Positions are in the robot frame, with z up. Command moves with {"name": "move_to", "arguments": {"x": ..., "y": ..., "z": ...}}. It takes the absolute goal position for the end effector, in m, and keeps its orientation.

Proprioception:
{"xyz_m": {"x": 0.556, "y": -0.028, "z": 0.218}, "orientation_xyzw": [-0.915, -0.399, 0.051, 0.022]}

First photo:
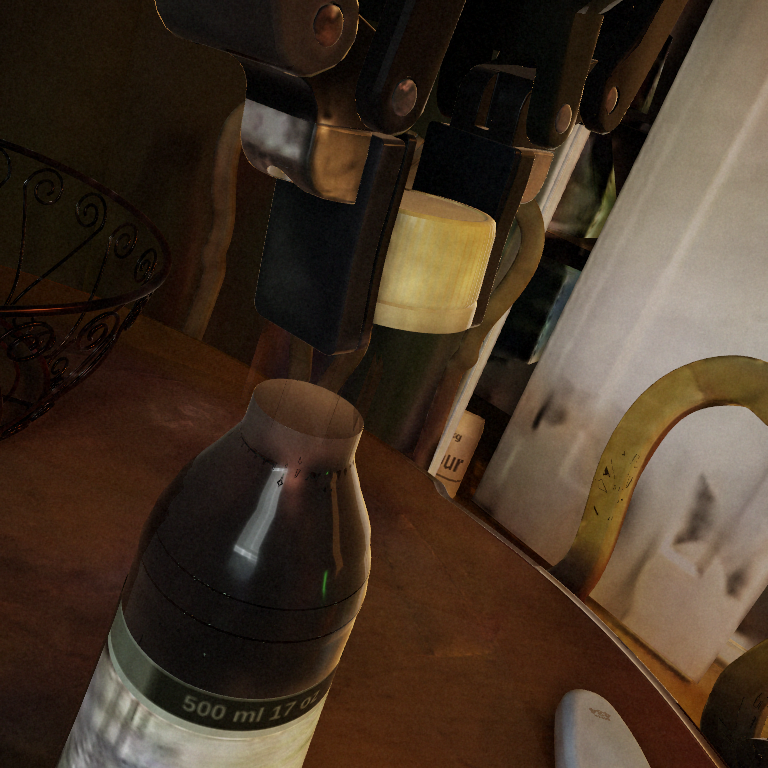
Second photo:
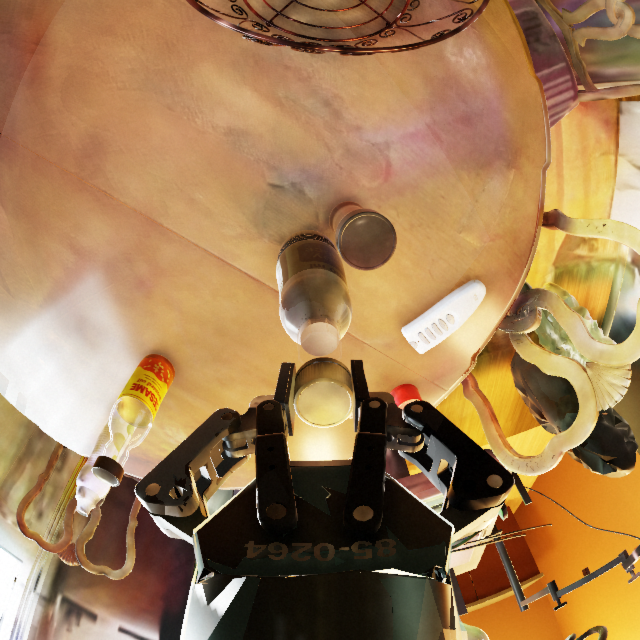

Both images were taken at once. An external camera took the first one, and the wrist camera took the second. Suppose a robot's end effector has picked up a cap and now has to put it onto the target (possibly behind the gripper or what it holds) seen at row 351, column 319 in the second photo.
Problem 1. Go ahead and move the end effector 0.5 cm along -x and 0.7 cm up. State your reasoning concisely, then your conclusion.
Now at {"x": 0.556, "y": -0.028, "z": 0.218}
Move by {"x": -0.005, "y": 0.000, "z": 0.007}
x: 0.556 - 0.005 = 0.551
y: -0.028 + 0.000 = -0.028
z: 0.218 + 0.007 = 0.225
Final answer: {"name": "move_to", "arguments": {"x": 0.551, "y": -0.028, "z": 0.225}}
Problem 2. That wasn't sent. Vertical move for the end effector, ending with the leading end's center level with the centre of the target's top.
{"name": "move_to", "arguments": {"x": 0.556, "y": -0.028, "z": 0.203}}
